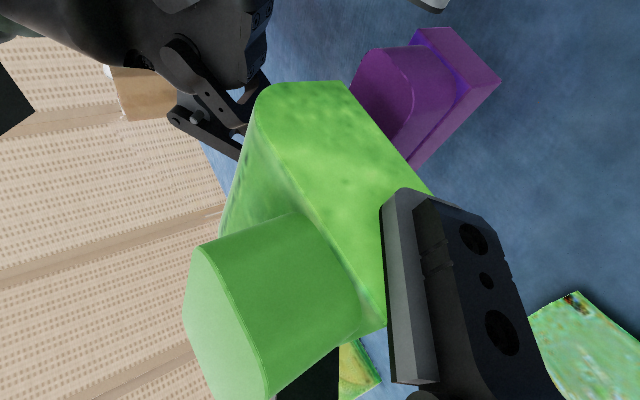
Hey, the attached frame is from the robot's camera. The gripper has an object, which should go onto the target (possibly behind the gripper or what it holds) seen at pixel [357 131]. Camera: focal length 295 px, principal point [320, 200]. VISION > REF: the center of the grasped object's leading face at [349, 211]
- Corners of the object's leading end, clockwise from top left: [340, 78], [478, 247], [356, 312], [280, 191]
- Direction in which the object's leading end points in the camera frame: [0.75, -0.27, 0.60]
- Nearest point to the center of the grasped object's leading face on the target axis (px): [320, 140]
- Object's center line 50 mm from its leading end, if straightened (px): [211, 265]
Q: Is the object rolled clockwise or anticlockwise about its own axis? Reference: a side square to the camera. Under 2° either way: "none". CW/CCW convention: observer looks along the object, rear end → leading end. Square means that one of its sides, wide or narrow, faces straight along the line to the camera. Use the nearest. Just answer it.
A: Anticlockwise
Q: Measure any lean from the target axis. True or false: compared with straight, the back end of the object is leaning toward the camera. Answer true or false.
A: true
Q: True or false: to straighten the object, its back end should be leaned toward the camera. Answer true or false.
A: false
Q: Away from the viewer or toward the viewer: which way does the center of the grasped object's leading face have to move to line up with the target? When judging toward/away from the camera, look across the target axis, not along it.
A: Away
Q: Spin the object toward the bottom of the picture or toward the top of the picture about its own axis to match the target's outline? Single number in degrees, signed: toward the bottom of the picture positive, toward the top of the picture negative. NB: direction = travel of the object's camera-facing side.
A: +1
